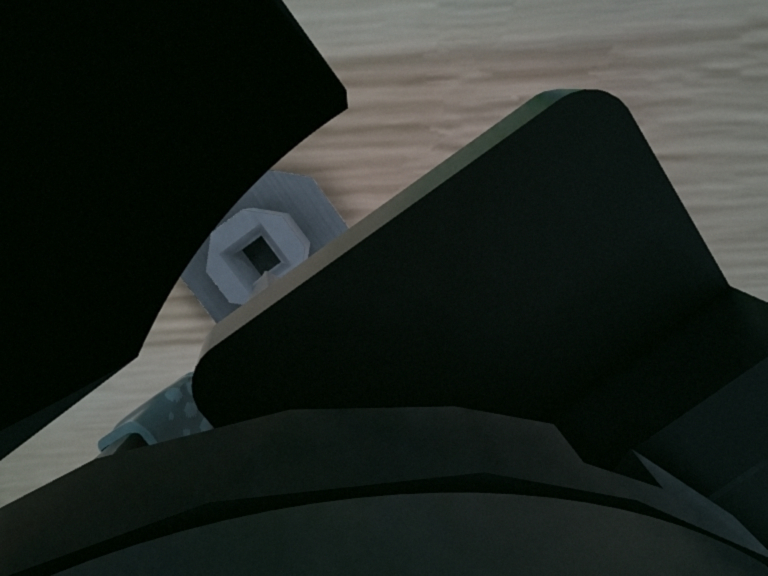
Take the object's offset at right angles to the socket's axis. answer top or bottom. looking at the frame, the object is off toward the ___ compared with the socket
bottom
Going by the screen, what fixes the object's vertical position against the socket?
Bring it higher
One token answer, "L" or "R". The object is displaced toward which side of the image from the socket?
R
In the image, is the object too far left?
No
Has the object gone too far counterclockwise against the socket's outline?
Yes
